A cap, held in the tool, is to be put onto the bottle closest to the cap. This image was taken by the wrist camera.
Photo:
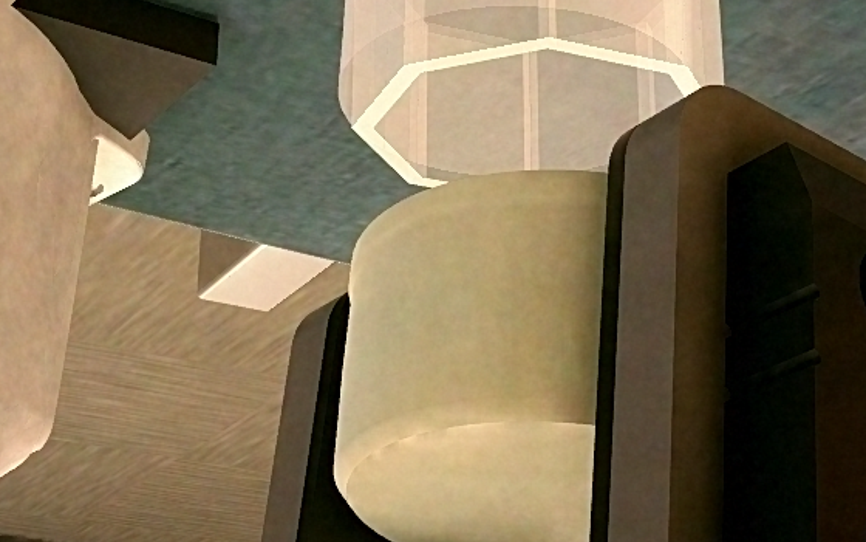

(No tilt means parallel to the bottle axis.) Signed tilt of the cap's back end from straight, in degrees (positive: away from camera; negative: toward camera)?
-7°

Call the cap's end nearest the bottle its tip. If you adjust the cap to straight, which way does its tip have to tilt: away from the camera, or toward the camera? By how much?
Toward the camera, 7 degrees

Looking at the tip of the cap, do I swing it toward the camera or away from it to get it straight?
Toward

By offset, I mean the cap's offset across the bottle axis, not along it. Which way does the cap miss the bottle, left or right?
right

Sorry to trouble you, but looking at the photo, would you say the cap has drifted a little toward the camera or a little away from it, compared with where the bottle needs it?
away

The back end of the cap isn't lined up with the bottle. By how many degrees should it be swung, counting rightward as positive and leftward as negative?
+4°

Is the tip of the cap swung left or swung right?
It's swung right.
